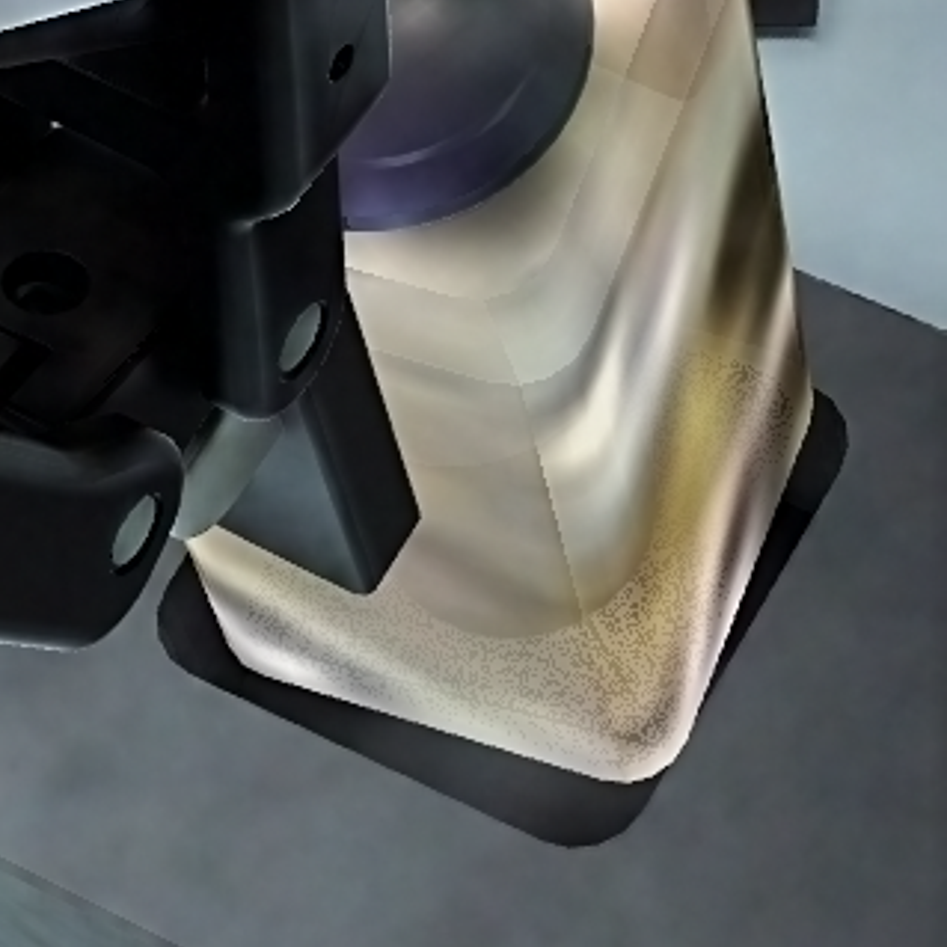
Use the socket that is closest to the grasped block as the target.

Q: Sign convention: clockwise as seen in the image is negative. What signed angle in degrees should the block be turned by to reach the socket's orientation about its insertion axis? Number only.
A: -8
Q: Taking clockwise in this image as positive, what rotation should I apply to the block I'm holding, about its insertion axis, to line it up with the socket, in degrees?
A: +8°
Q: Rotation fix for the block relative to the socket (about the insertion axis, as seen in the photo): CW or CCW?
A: CW
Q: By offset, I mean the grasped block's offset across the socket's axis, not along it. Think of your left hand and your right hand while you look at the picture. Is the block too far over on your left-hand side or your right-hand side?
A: It's too far over on the right-hand side.
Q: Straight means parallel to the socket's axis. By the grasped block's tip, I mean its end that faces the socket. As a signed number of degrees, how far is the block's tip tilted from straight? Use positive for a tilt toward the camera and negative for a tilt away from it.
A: -2°
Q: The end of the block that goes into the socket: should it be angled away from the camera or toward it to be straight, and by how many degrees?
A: Toward the camera, 2°
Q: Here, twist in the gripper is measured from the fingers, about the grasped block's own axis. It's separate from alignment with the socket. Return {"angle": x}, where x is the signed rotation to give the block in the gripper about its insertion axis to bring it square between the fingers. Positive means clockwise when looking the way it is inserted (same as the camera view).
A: {"angle": 11}
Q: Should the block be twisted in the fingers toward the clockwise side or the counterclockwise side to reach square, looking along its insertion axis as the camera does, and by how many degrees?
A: the clockwise side, 11 degrees
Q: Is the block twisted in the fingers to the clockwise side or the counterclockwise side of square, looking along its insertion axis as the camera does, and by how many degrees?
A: the counterclockwise side, 11 degrees
